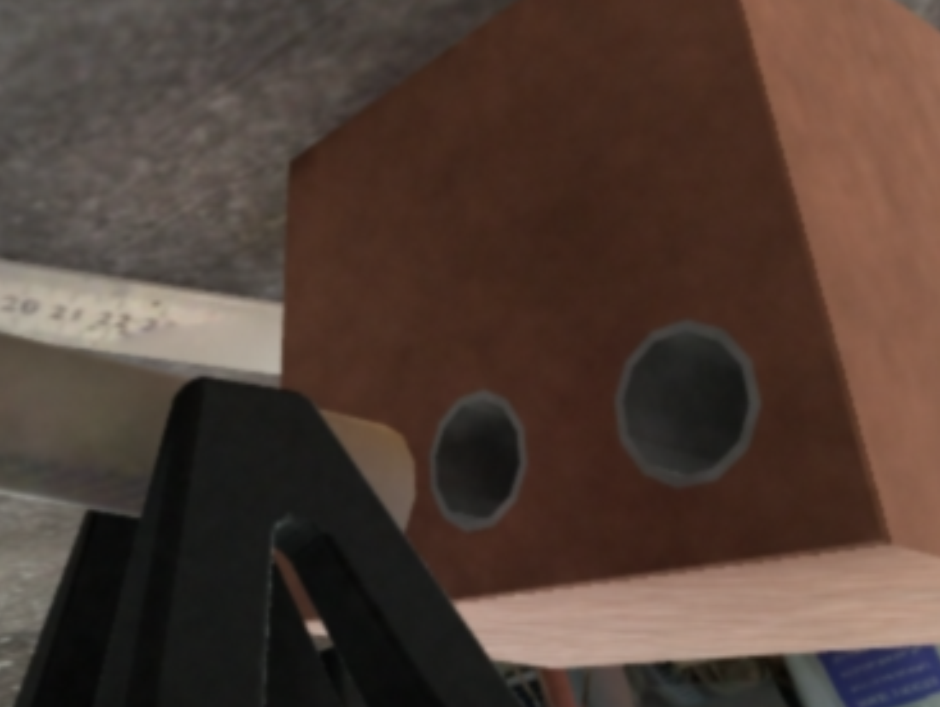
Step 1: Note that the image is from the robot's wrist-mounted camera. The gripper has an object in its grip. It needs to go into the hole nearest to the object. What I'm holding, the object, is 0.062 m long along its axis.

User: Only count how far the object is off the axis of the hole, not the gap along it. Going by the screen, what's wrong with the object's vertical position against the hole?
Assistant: It's low

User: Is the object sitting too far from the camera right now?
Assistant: No
